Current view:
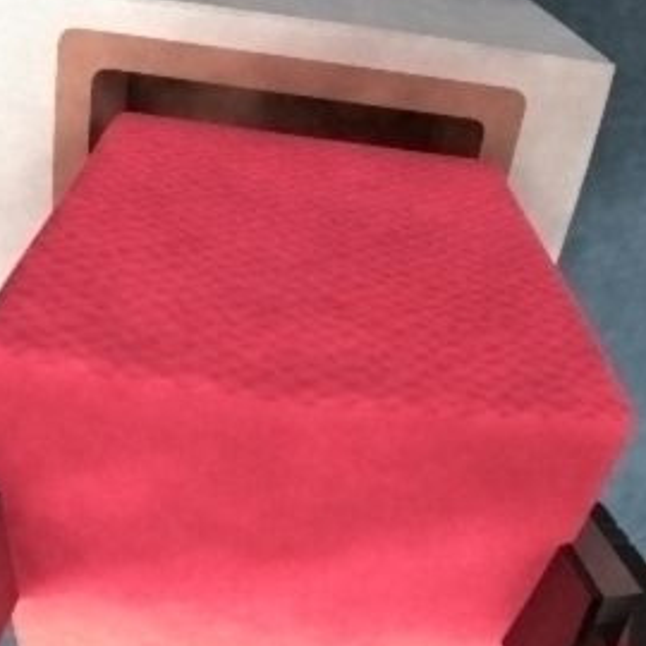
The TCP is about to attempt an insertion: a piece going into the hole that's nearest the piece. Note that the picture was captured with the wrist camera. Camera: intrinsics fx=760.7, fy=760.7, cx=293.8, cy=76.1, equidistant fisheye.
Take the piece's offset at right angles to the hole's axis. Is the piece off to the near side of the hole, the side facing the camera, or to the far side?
far
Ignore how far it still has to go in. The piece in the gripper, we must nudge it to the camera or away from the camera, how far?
To the camera, 5.9 mm.
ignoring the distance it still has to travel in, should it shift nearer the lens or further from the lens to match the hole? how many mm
nearer the lens, 5.9 mm
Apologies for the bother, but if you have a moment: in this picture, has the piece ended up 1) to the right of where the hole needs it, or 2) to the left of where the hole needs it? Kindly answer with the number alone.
1
